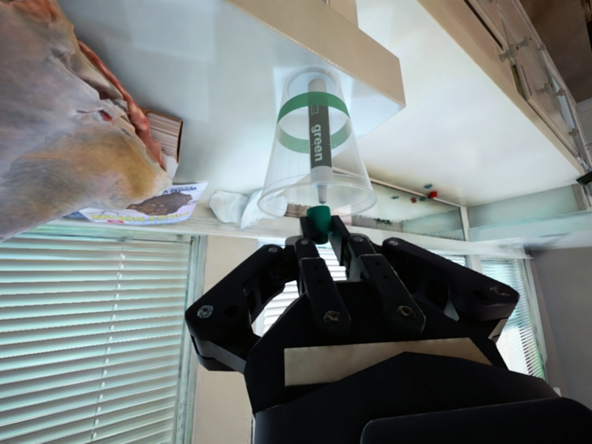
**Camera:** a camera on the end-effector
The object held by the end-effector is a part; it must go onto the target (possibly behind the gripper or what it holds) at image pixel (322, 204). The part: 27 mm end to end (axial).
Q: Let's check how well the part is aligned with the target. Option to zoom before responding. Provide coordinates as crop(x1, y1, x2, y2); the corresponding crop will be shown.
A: crop(270, 160, 370, 260)
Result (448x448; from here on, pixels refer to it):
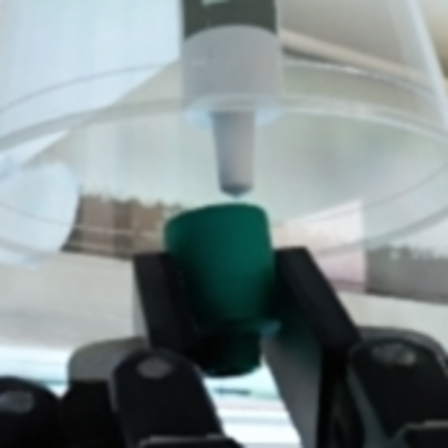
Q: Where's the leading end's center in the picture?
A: (214,219)
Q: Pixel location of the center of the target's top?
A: (236,197)
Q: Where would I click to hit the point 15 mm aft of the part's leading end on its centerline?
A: (222,302)
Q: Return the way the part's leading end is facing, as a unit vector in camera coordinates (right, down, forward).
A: [-0.07, -0.95, 0.30]
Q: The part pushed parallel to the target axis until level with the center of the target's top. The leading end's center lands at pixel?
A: (213,202)
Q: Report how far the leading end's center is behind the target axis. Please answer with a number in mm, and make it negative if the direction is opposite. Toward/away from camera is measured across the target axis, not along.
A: 2
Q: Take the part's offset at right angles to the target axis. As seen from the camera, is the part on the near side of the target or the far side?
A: far
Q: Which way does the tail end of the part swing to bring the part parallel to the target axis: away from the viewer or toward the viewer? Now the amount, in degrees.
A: 4° away
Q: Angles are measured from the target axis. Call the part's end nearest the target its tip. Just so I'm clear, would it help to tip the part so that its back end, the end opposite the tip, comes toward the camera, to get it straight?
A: No
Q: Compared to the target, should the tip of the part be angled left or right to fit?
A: Right.
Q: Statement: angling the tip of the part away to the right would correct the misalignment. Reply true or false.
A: true
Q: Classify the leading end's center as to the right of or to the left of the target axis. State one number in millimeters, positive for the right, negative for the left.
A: -4
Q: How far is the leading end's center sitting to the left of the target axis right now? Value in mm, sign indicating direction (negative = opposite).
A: 4
